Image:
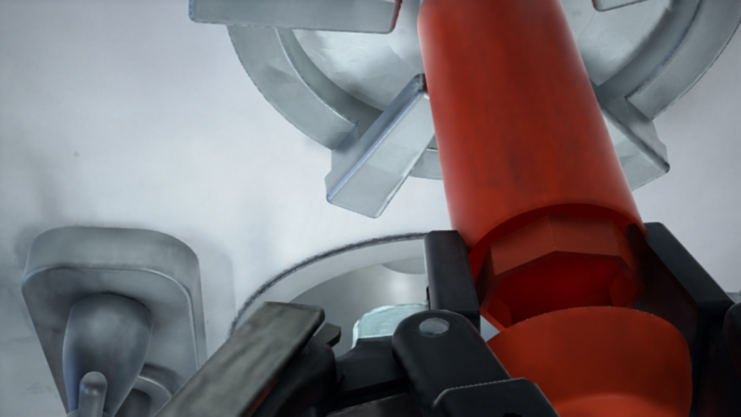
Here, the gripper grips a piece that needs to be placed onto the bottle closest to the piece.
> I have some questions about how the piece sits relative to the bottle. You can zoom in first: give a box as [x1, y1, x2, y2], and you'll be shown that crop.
[351, 27, 741, 417]
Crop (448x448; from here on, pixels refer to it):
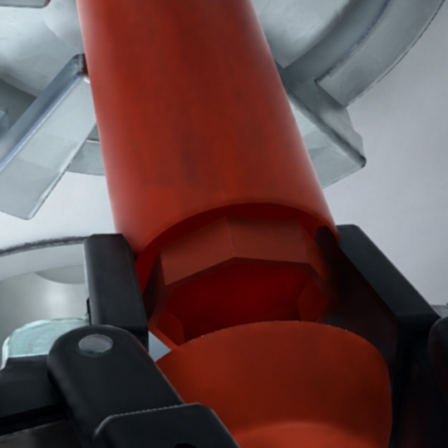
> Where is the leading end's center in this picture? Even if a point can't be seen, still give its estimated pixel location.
(256, 392)
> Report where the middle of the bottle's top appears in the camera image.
(242, 314)
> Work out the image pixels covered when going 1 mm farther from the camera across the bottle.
3.6
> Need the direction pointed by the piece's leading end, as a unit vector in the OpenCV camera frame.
[-0.01, -0.75, 0.66]
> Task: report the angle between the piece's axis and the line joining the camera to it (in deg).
60°
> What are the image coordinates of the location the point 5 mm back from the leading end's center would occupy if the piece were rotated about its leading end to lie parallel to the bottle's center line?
(263, 424)
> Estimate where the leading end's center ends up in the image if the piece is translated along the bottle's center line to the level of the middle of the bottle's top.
(237, 295)
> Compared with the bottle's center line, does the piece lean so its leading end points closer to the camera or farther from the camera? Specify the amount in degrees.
Farther, 1°
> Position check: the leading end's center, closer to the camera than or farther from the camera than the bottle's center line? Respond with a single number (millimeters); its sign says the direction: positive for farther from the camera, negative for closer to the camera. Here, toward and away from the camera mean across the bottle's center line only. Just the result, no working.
-5.2
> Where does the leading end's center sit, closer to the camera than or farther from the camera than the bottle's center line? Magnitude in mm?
Closer, 5.2 mm
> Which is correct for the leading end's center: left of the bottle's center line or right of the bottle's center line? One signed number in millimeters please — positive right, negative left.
-0.1
